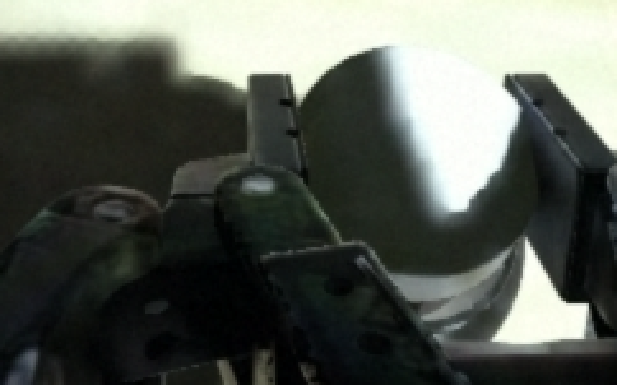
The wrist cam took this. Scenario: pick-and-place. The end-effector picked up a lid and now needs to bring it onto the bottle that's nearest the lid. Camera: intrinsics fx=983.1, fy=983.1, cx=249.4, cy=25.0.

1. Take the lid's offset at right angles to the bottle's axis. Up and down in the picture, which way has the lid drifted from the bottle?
Up
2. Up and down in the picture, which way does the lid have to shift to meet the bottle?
Down
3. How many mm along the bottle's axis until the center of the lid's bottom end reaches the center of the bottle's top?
Unclear when looking along the axis: about 0 to 18 mm. A look from the side would help.
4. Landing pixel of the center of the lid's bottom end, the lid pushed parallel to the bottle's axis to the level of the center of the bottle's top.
(392, 186)
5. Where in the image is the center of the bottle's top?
(421, 226)
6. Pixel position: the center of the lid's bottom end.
(404, 180)
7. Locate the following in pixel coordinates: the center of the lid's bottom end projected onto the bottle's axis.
(433, 222)
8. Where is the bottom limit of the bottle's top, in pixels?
(426, 332)
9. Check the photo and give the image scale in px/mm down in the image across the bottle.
5.9
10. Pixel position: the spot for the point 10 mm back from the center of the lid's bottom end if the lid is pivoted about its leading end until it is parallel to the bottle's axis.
(418, 173)
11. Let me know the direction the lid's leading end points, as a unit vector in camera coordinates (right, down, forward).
[-0.02, 0.52, 0.86]
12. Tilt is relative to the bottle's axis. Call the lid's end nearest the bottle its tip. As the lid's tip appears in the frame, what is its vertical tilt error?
Tip tilted down
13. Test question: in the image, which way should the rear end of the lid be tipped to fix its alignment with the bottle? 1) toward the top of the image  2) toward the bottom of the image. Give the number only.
2
